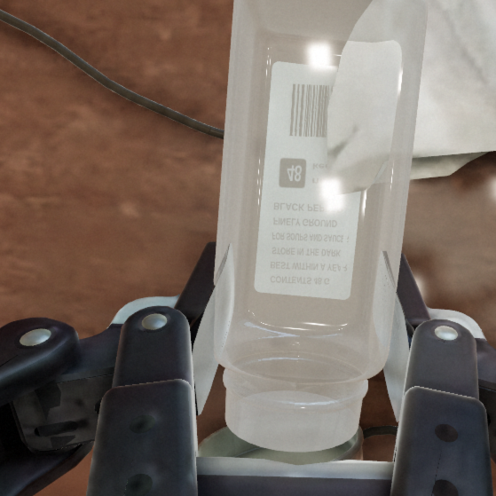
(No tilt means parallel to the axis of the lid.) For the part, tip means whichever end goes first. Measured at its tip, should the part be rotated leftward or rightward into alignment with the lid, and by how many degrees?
Rightward, 9.8°
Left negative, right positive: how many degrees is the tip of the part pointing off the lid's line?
-9.8°
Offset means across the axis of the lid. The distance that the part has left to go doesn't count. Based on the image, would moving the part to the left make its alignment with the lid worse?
No
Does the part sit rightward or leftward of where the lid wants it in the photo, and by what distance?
Rightward, 4.1 mm
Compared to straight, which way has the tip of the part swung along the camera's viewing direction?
Away from the camera
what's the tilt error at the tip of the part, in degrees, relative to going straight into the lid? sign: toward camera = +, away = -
-7.3°
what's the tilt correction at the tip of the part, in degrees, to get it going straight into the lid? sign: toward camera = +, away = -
+7.3°
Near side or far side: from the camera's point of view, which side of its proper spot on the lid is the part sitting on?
Far side
